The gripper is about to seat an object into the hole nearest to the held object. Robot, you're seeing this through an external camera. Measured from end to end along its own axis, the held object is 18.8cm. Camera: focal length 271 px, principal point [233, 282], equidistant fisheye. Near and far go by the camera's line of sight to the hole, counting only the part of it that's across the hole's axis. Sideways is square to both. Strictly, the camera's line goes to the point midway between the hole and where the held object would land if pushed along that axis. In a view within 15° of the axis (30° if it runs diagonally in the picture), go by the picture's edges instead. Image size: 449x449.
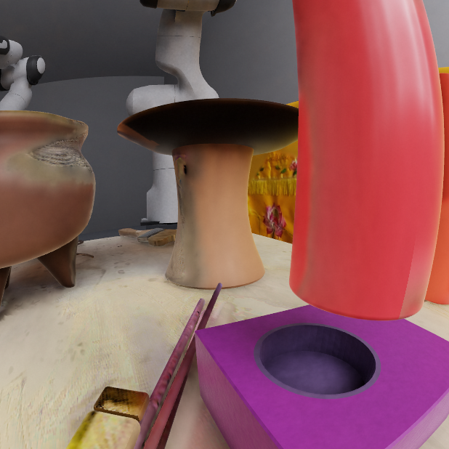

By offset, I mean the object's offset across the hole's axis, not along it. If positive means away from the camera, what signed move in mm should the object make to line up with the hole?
+4.3 mm
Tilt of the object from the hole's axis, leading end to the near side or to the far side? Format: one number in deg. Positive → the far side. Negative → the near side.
-1.3
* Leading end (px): [355, 291]
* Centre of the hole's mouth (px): [318, 353]
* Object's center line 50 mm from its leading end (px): [365, 101]
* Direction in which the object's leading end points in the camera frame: [-0.01, 0.95, 0.32]
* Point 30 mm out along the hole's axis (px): [331, 262]
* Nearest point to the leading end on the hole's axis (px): [328, 282]
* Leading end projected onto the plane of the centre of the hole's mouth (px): [341, 365]
